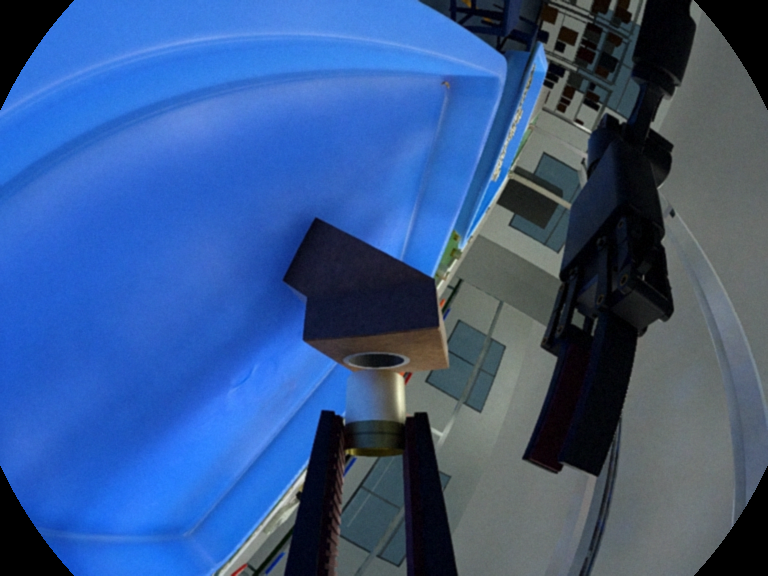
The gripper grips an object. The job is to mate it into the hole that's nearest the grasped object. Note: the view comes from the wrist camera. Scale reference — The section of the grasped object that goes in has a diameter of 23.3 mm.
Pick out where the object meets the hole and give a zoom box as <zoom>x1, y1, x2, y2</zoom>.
<zoom>270, 310, 440, 480</zoom>
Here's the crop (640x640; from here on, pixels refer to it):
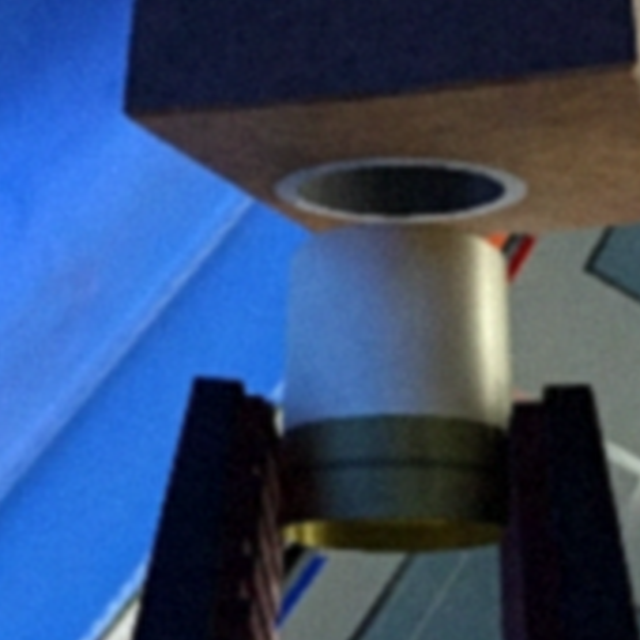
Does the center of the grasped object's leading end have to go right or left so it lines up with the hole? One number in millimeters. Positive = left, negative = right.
0
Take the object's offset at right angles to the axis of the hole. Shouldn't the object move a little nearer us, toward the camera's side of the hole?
No
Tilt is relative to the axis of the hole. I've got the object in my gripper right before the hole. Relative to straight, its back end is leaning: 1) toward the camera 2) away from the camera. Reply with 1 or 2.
1
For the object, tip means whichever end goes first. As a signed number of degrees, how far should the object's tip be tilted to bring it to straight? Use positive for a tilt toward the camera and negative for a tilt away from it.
+12°
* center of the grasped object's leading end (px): (397, 264)
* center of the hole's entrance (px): (401, 193)
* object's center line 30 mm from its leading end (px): (397, 537)
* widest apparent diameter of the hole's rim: 209 px
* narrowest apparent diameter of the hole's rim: 52 px
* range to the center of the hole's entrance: 12.8 cm
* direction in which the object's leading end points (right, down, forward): [-0.01, -0.75, 0.66]
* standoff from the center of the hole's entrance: 10 mm
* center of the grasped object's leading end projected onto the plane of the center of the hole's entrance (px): (397, 180)
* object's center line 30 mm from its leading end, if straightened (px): (399, 539)
